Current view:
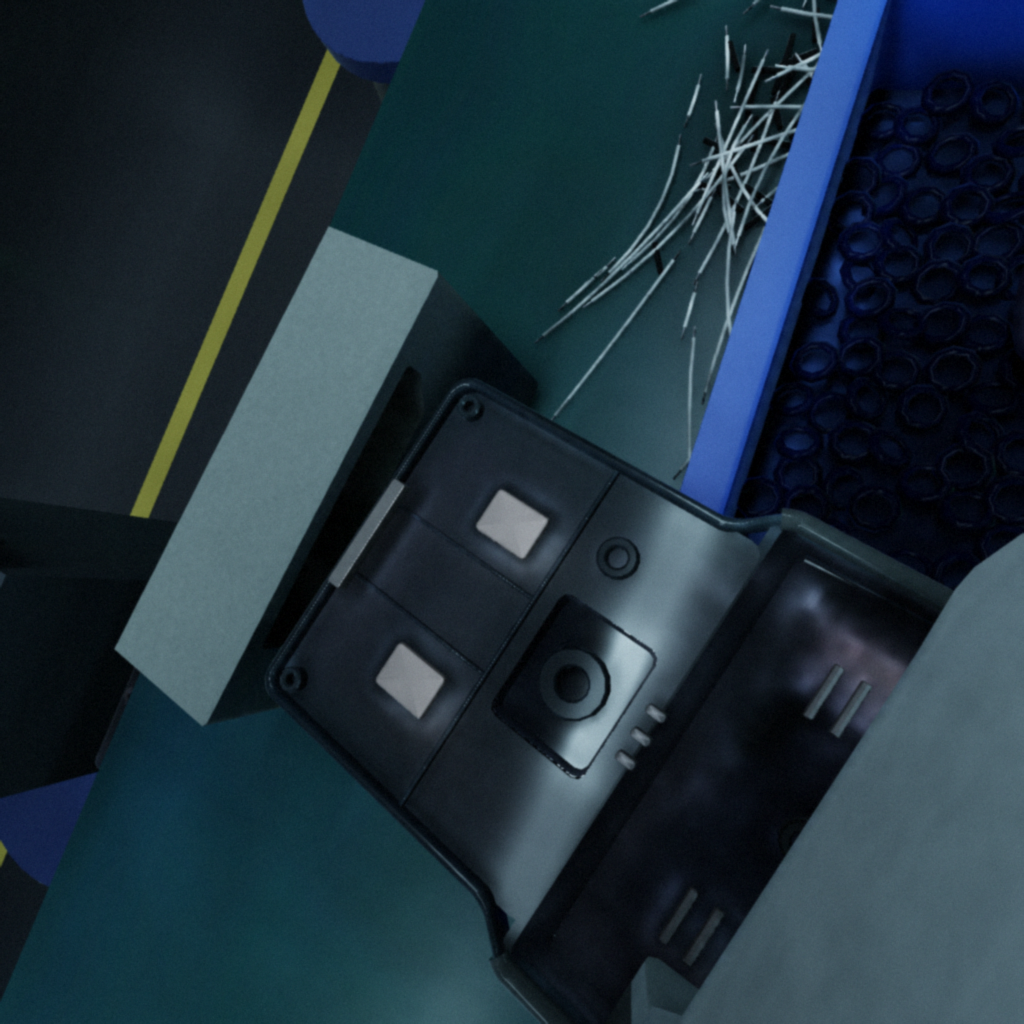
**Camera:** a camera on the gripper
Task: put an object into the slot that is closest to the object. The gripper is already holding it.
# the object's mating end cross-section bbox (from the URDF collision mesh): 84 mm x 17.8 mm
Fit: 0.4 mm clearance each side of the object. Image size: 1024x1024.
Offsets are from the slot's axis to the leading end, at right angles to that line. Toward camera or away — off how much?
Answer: 19.8 mm toward the camera.
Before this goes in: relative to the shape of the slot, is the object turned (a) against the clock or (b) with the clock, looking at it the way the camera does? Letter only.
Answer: b
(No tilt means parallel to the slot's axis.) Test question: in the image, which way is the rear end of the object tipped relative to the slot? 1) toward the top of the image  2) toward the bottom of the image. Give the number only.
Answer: 2
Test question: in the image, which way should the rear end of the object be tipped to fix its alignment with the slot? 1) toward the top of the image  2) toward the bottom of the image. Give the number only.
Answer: 1
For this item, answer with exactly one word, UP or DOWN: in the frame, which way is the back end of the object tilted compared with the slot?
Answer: DOWN
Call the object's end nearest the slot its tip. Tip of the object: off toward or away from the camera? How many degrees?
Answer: Away, 2°
